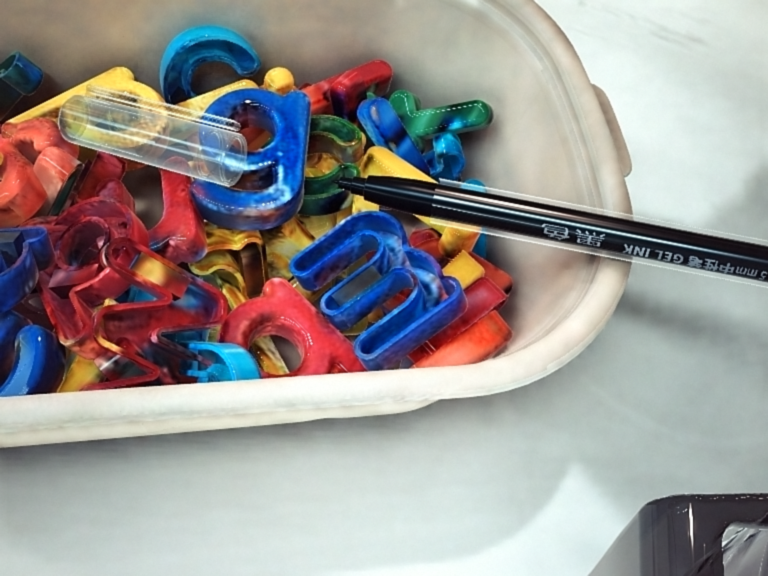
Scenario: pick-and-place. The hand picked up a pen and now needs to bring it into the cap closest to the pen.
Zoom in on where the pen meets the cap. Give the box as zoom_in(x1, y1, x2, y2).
zoom_in(170, 20, 500, 350)
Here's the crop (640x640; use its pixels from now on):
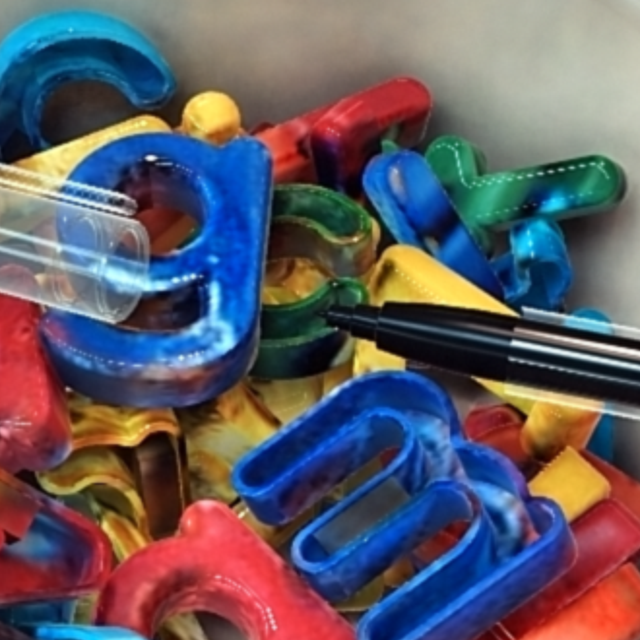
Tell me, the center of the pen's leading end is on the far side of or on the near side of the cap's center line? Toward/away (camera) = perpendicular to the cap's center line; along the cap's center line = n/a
Near side
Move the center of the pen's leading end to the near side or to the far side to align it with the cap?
Far side
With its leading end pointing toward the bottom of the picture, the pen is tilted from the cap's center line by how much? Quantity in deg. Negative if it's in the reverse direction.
4
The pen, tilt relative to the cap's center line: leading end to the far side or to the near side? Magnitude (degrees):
6 deg to the near side
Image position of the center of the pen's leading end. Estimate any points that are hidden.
[309, 311]
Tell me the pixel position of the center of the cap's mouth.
[126, 272]
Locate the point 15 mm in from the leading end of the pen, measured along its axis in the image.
[464, 341]
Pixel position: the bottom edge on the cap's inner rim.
[116, 313]
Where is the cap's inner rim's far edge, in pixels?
[143, 276]
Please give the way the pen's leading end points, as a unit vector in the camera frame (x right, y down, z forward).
[-0.97, -0.20, 0.13]
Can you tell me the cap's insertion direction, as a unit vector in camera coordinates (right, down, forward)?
[-0.94, -0.27, 0.23]
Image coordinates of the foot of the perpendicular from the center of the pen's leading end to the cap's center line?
[315, 322]
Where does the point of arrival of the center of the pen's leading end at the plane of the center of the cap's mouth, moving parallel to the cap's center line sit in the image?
[117, 261]
